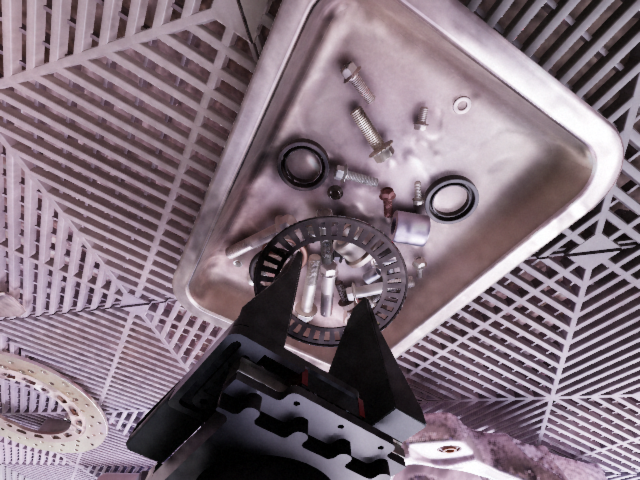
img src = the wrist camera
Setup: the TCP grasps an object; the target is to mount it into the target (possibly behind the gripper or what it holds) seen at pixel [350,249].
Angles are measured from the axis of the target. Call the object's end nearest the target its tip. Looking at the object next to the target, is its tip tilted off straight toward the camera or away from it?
Its tip is tilted off away from the camera.
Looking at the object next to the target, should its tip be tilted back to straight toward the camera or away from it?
Its tip should be tilted back toward the camera.
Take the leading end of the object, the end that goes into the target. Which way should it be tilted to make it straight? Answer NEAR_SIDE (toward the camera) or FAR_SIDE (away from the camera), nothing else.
NEAR_SIDE
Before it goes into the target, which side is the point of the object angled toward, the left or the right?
It's angled toward the left.
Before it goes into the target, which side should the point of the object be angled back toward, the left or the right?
It should be angled back toward the right.
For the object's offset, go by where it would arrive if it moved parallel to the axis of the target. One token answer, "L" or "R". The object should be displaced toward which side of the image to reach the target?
R
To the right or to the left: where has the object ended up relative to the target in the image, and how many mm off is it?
To the left, 11 mm
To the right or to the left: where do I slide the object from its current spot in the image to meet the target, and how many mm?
To the right, 11 mm
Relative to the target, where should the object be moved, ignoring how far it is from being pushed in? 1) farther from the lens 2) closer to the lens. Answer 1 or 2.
2
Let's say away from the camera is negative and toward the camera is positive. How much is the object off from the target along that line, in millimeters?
-12 mm
